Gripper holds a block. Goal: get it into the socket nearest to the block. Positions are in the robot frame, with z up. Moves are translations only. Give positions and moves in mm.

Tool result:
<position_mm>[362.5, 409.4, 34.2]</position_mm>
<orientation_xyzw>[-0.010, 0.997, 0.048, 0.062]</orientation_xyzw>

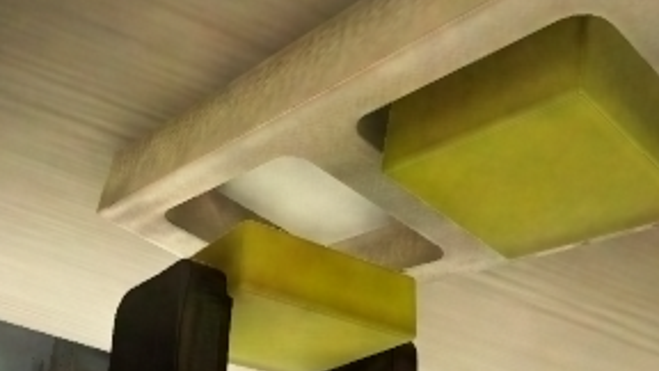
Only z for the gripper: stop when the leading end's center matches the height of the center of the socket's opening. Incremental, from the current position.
[0.0, 0.0, -14.5]
